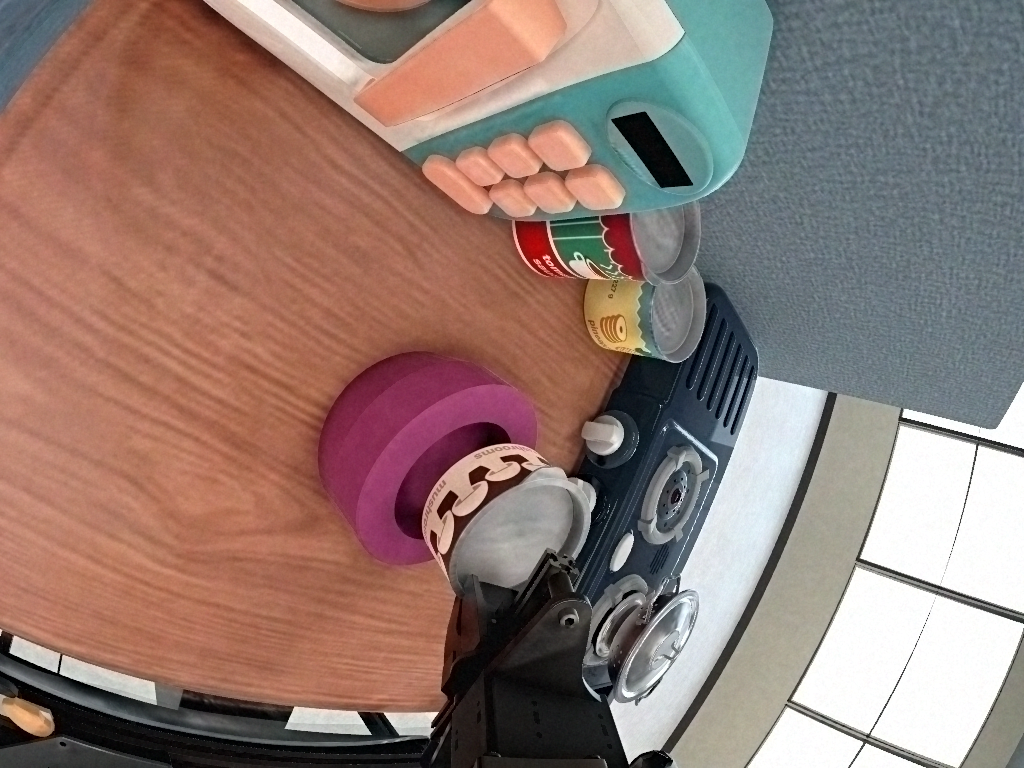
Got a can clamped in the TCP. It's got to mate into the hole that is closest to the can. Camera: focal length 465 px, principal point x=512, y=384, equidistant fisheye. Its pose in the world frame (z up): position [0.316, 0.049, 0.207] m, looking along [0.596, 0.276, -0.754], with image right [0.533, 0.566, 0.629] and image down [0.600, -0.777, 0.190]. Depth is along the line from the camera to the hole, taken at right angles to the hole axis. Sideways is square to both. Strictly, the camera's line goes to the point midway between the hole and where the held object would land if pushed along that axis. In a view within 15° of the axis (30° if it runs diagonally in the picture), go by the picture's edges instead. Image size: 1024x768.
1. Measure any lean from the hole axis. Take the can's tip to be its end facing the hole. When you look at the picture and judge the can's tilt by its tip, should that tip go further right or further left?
The tip should go further left.

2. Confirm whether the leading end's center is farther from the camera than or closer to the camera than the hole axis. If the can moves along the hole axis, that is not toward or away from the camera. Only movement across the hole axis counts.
Farther

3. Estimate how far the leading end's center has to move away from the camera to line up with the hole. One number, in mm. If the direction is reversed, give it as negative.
-4.2

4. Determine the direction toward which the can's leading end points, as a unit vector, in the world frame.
[0.00, 0.21, -0.98]

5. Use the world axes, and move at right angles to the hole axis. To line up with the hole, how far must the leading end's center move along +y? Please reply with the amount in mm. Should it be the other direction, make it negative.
-2.7

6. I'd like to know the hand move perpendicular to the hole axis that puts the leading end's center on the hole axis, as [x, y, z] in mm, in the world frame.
[-4.3, -2.7, 0.8]

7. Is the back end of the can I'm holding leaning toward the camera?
Yes.

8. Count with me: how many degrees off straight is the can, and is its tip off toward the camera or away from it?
16 degrees, away from the camera.

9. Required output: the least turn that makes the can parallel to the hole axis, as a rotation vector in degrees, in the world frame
[-3, 16, 3]

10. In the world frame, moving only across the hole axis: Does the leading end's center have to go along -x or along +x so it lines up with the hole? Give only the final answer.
-x

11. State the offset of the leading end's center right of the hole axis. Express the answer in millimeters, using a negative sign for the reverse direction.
2.9

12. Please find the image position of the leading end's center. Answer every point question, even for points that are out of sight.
x=489, y=506

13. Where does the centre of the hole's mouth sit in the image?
x=456, y=484

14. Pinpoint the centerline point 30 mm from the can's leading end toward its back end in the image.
x=523, y=546

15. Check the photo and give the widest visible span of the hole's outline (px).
145 px

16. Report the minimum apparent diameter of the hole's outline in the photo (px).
81 px

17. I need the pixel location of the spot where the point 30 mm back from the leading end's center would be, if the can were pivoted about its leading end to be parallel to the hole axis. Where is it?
x=534, y=549

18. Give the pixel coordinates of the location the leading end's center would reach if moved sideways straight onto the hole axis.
x=481, y=508

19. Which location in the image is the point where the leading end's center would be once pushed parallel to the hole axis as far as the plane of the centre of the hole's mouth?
x=464, y=483
